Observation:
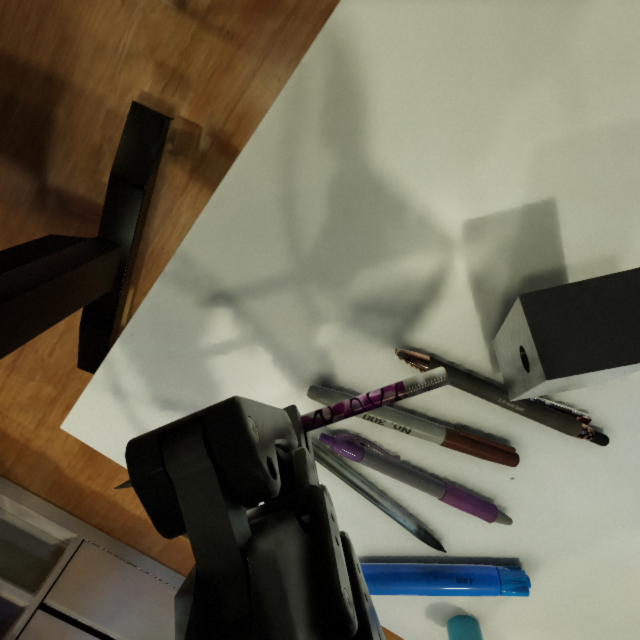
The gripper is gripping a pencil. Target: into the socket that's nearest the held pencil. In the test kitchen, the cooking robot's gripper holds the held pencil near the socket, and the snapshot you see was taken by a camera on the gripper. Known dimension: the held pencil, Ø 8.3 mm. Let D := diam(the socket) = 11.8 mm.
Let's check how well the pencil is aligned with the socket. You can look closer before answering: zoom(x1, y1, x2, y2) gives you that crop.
zoom(330, 220, 570, 460)
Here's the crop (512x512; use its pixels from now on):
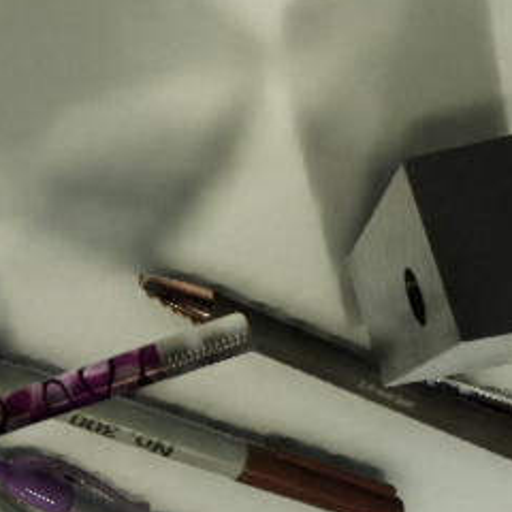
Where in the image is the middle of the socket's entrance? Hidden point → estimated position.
(414, 296)
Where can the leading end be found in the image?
(248, 330)
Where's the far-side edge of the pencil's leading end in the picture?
(246, 330)
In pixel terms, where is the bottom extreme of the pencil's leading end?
(256, 349)
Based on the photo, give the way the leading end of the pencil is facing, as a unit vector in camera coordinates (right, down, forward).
[0.93, -0.35, -0.13]
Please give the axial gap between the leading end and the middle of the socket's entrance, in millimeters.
32.5 mm
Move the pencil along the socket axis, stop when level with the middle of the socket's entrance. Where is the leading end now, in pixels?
(417, 296)
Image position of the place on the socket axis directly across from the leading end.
(248, 329)
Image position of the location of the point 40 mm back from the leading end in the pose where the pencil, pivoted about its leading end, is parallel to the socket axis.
(56, 368)
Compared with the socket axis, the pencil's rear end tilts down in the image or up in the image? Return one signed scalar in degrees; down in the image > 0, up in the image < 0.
8
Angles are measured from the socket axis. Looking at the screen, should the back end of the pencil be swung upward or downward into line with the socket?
upward
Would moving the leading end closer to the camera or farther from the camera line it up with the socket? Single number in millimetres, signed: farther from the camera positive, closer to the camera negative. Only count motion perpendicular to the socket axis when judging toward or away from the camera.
1.9
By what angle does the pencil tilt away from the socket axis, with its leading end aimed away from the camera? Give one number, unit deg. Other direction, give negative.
2
